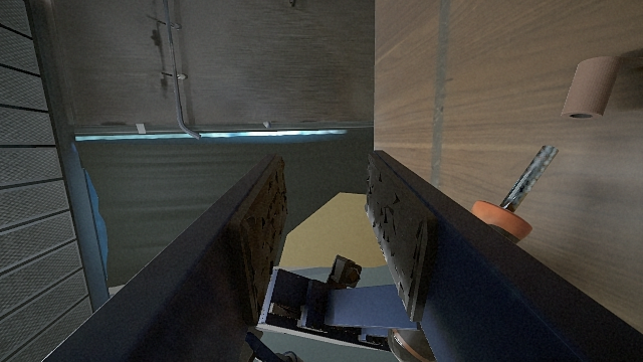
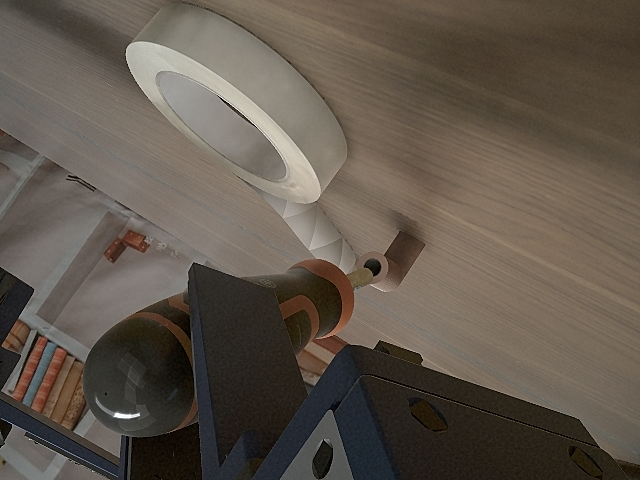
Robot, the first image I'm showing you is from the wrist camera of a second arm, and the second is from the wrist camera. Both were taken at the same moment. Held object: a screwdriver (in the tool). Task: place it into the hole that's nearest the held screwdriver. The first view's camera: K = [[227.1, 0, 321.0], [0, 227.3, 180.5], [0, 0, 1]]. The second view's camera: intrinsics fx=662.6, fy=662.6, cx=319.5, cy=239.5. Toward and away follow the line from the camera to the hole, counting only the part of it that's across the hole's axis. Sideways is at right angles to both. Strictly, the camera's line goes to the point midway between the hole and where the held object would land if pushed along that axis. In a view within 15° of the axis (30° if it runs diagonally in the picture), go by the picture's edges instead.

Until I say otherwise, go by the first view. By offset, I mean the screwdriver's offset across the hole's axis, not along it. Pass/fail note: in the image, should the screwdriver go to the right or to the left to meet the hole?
To the right
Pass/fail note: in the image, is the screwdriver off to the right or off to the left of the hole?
Off to the left
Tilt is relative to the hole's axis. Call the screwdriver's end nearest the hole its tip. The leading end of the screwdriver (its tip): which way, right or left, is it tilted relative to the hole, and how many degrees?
Right, 12.9°
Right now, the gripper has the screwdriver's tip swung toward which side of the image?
Right
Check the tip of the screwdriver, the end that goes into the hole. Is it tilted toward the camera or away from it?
Away from it
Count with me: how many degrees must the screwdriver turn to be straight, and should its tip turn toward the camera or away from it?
14.5 degrees, toward the camera.
